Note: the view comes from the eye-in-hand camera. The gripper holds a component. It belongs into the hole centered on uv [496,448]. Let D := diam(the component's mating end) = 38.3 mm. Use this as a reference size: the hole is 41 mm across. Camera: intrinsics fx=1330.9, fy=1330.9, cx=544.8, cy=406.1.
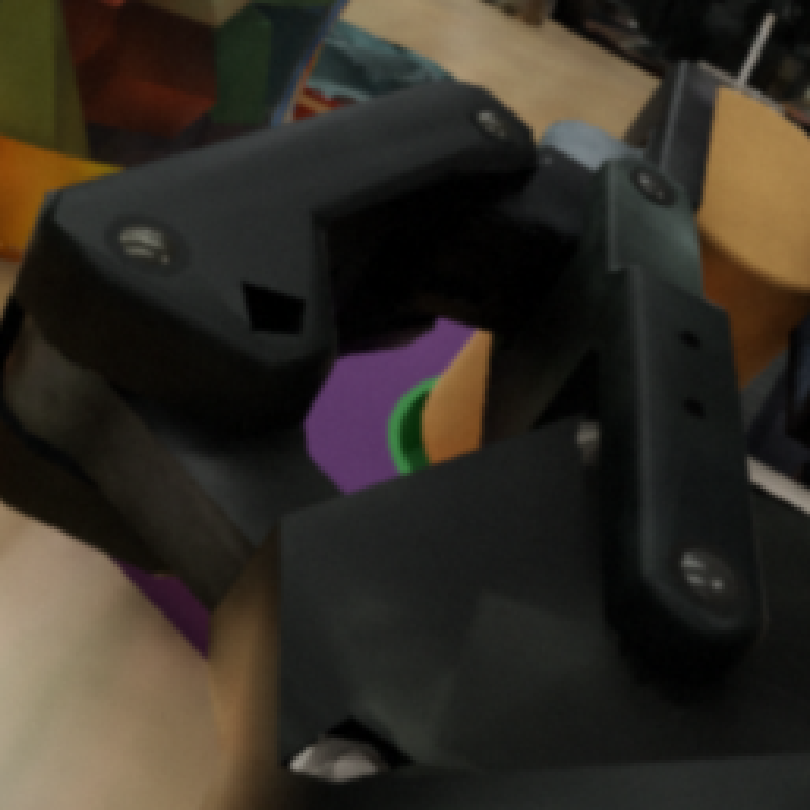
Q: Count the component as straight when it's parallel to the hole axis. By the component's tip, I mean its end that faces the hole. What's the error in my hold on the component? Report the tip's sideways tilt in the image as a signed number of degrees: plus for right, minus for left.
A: -15°
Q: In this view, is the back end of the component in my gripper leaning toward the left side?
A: No
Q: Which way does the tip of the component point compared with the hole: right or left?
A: Left
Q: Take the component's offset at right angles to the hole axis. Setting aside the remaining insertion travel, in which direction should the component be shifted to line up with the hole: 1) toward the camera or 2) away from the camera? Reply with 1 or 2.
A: 2
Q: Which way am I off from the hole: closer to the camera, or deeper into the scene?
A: Closer to the camera.
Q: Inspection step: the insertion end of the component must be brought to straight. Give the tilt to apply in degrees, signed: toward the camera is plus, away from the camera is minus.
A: 6°
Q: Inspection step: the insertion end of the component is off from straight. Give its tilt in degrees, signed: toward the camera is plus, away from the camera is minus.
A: -6°
